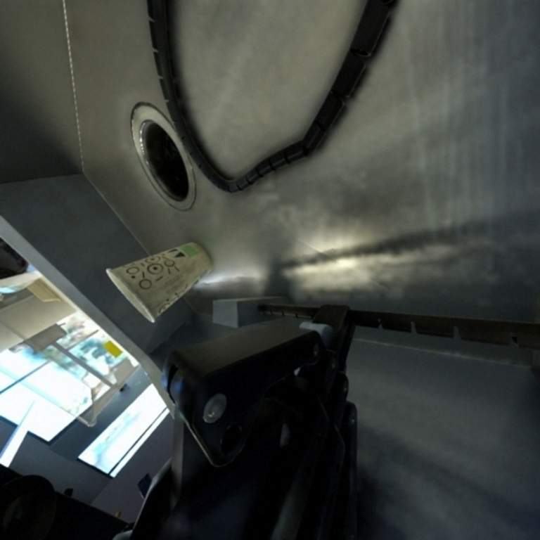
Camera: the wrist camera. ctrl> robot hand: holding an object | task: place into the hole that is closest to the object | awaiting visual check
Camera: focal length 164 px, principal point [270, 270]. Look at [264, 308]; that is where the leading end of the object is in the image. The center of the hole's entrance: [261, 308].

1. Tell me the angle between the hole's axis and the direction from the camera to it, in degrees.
43.2 degrees
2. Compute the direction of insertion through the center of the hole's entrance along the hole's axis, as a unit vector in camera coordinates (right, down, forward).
[-0.72, 0.11, 0.69]
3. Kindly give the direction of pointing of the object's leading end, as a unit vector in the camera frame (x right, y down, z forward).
[-0.71, 0.10, 0.70]
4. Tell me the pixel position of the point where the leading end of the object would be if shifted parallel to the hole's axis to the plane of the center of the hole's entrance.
[263, 308]
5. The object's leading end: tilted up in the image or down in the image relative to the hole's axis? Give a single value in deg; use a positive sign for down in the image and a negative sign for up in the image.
-1.3
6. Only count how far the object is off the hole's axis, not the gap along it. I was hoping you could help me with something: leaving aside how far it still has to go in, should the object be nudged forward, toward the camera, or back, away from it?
forward
